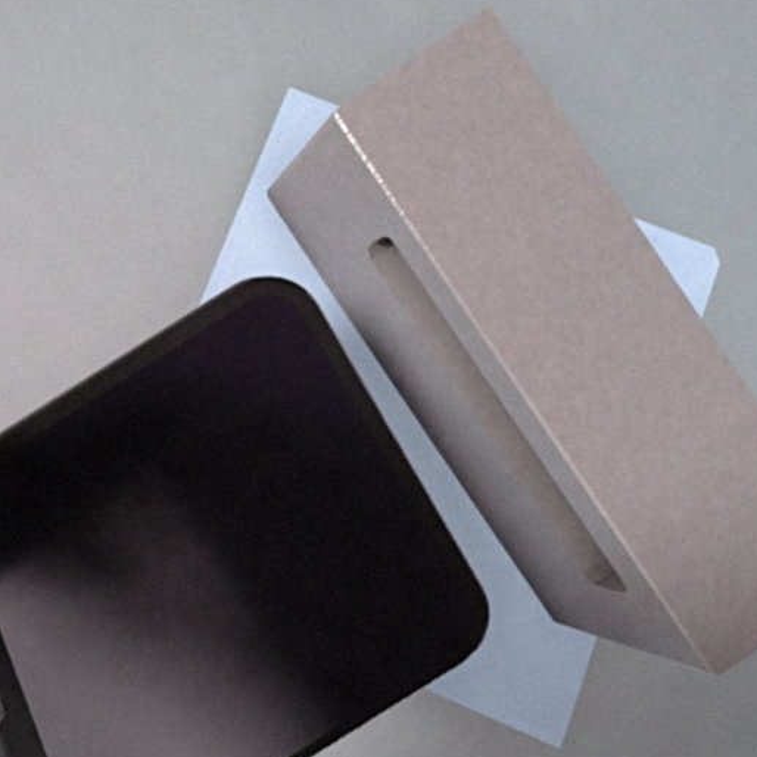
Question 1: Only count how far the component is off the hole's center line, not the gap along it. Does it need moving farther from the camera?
Yes.
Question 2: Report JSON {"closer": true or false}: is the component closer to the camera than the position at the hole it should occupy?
{"closer": true}
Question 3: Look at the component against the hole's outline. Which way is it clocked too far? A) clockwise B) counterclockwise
A
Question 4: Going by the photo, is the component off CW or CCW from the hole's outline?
It's off 6° CW.
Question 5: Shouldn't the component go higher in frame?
No
